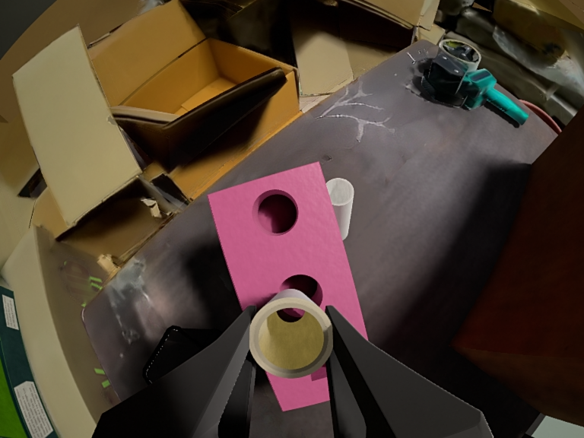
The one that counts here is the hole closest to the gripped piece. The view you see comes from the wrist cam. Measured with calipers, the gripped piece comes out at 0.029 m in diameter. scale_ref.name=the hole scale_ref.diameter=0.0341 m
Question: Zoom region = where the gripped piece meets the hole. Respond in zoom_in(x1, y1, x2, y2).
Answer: zoom_in(210, 240, 390, 420)
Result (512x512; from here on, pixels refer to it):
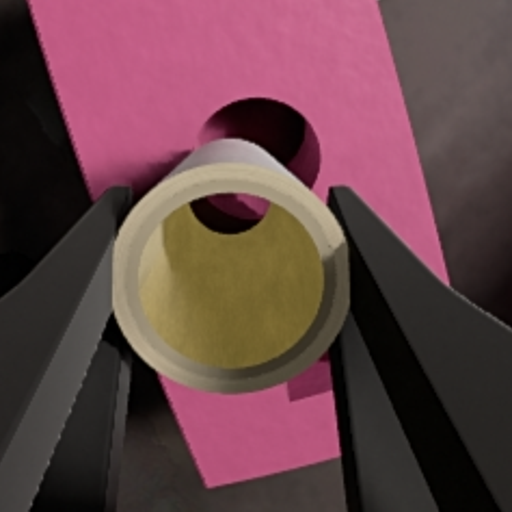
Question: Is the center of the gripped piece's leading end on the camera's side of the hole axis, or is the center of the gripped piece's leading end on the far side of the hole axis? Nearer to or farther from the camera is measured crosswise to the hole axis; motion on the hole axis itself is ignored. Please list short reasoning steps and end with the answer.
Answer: Leading end at x=229, y=193, hole at x=256, y=160
Gap along the axis ≈ 4.0 mm
Pushed straight in, it lands at x=229, y=188
Its miss has a component of 26.2 px away from the camera
Scale that way ≈ 3.56 px/mm
Offset = 26.2 / 3.56 = 7.4 mm
Answer: far side
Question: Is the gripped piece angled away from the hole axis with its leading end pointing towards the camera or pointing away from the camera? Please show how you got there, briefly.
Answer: Leading end at x=229, y=193
50 mm back along its center line: x=230, y=218
If it were straight, that would be at x=232, y=273
The difference has a component of 53.0 px towards the camera
At about 4.58 px/mm, that's 53.0 / 4.58 = 11.6 mm
Its tail end leans asin(11.6 / 50) = 13° that way, so its leading end points away from the camera
Answer: away
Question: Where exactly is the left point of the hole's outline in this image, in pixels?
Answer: x=192, y=165
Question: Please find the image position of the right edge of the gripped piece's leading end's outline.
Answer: x=285, y=188
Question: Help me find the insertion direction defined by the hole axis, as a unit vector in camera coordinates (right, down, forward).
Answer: [-0.01, 0.00, 1.00]
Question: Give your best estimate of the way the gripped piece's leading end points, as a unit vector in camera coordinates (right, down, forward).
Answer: [-0.01, 0.23, 0.97]
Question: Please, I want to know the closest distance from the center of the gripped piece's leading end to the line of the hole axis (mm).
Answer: 10.8
